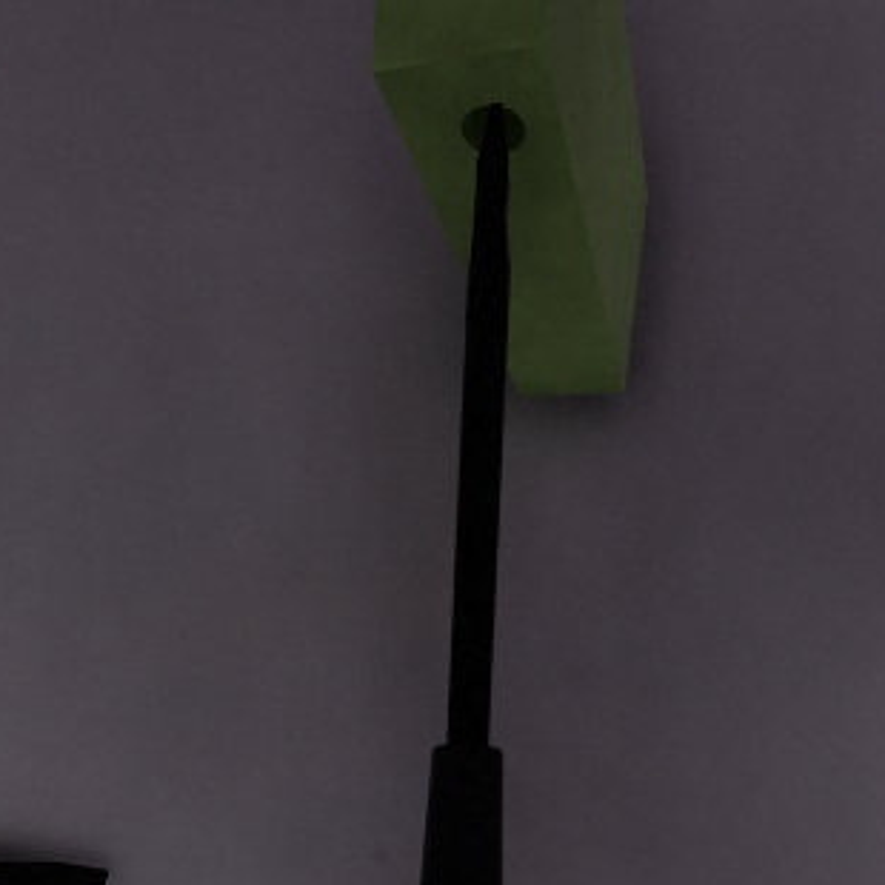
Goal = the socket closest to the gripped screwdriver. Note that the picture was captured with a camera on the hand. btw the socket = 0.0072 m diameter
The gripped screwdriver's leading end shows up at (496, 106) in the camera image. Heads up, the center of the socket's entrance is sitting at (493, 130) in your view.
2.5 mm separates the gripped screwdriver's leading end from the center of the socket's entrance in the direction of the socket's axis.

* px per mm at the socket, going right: 9.1
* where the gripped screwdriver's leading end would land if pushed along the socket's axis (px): (499, 81)
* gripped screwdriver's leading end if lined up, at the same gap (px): (490, 154)
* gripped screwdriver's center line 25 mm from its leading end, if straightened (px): (470, 358)
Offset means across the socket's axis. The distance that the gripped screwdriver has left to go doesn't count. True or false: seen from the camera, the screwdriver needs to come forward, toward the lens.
False
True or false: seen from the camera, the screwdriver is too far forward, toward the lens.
True
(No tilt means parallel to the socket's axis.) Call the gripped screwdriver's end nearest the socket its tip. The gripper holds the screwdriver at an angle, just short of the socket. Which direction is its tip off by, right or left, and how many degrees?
Left, 4 degrees
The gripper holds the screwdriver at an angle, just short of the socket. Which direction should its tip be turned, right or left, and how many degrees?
Right, 4 degrees
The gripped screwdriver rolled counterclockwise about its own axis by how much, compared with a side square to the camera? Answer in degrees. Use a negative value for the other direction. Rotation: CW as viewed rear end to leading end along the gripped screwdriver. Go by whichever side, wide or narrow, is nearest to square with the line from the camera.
5
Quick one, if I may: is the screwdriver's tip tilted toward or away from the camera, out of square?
Away
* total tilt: 4 deg
